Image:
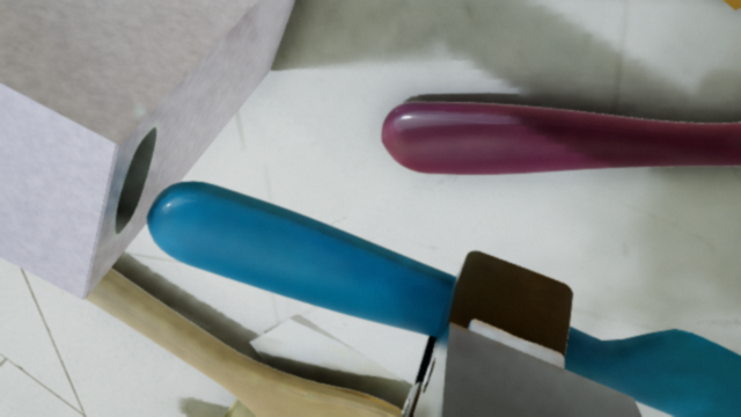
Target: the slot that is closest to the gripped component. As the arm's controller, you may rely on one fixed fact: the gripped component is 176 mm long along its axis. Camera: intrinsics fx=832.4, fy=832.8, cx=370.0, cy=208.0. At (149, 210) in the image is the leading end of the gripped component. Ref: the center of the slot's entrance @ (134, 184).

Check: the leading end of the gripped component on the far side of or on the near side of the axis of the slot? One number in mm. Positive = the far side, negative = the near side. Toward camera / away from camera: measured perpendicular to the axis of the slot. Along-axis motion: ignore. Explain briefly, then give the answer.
Leading end at (149, 210), slot at (134, 184)
Gap along the axis ≈ 3.4 mm
Pushed straight in, it lands at (134, 202)
Its miss has a component of 9.0 px to the far side
Scale that way ≈ 1.21 px/mm
Offset = 9.0 / 1.21 = 7.4 mm
So: +7.4
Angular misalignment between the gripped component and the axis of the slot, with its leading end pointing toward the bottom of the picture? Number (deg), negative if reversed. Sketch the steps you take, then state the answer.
Leading end at (149, 210)
50 mm back along its center line: (382, 292)
If it were straight, that would be at (370, 325)
The difference has a component of 35.4 px toward the top of the picture
At about 4.93 px/mm, that's 35.4 / 4.93 = 7.2 mm
Its rear end leans asin(7.2 / 50) = 8° that way, so its leading end points toward the bottom of the picture
So: +8
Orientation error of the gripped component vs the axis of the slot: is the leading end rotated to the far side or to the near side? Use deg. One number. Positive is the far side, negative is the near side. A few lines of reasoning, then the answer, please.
If it were straight, the gripped component would be seen about 78° from end-on
It's seen about 81° from end-on
Its rear end leans 81 - 78 = 3° to the far side, so its leading end points to the near side
So: -3
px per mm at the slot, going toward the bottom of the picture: 5.2
